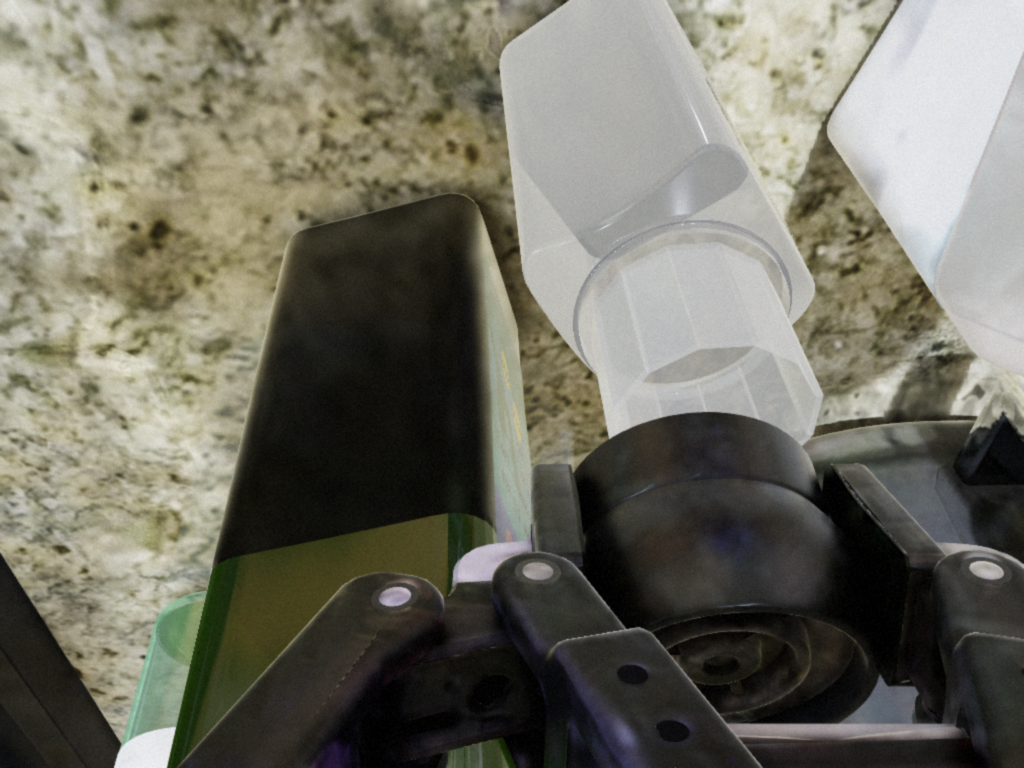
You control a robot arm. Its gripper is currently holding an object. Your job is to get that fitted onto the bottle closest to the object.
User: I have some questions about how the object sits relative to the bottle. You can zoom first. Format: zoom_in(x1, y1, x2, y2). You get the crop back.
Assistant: zoom_in(430, 188, 1010, 768)
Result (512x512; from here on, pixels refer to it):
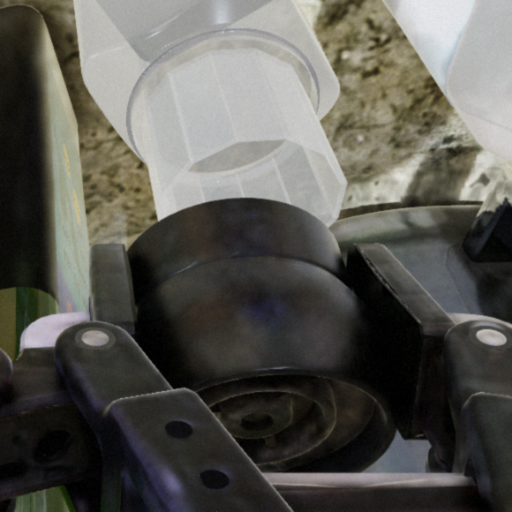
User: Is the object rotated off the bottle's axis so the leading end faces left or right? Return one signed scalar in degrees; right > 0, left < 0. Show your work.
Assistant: Leading end at [227, 275]
30 mm back along its center line: [252, 399]
If it were straight, that would be at [259, 397]
The difference has a component of 7.0 px left
At about 5.42 px/mm, that's 7.0 / 5.42 = 1.3 mm
Its rear end leans asin(1.3 / 30) = 2° that way, so its leading end points right
So: +2
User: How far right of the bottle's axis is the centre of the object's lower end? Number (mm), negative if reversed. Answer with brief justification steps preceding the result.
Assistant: Leading end at [227, 275], bottle at [251, 206]
Gap along the axis ≈ 12.9 mm
Pushed straight on, it lands at [216, 231]
Its miss has a component of 41.4 px left
Scale that way ≈ 4.56 px/mm
Offset = 41.4 / 4.56 = 9.1 mm
So: -9.1
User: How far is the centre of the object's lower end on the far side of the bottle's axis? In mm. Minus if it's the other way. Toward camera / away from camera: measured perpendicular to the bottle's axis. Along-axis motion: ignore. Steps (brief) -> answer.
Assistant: Leading end at [227, 275], bottle at [251, 206]
Gap along the axis ≈ 12.9 mm
Pushed straight on, it lands at [216, 231]
Its miss has a component of 14.9 px away from the camera
Scale that way ≈ 3.08 px/mm
Offset = 14.9 / 3.08 = 4.8 mm
So: +4.8
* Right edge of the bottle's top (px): [346, 181]
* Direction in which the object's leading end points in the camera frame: [-0.02, -0.68, 0.73]
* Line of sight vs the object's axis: 51°
